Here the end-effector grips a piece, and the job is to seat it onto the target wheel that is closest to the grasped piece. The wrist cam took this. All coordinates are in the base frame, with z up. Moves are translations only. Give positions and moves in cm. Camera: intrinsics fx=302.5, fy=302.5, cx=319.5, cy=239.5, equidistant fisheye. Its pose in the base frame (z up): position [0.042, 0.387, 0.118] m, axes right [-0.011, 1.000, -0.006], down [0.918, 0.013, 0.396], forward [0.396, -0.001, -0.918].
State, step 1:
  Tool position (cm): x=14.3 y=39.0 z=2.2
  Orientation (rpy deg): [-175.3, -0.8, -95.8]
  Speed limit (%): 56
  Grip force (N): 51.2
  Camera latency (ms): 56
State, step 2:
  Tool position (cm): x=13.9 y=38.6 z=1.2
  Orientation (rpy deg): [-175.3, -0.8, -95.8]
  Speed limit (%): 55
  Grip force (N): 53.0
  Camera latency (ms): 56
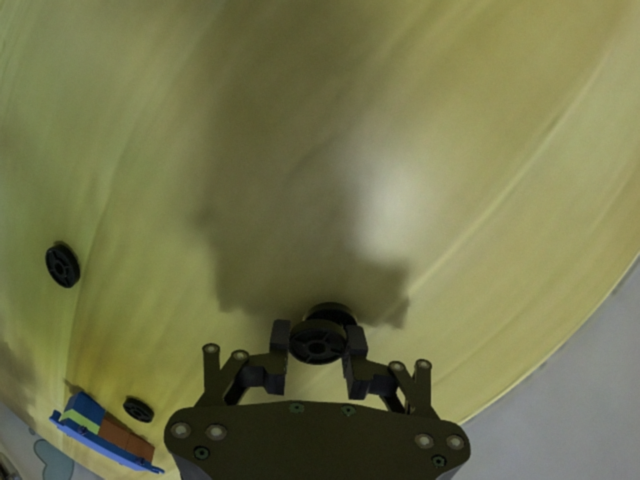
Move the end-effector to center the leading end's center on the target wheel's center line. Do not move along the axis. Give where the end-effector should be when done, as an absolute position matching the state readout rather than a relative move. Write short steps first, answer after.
Now at x=13.9 y=38.6 z=1.2
Move by x=0.0 y=0.6 z=0.0
x: 13.9 + 0.0 = 13.9
y: 38.6 + 0.6 = 39.2
z: 1.2 + 0.0 = 1.2
So: x=13.9 y=39.2 z=1.2

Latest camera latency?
56 ms

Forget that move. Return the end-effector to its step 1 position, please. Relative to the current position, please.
x=0.4 y=0.4 z=1.0
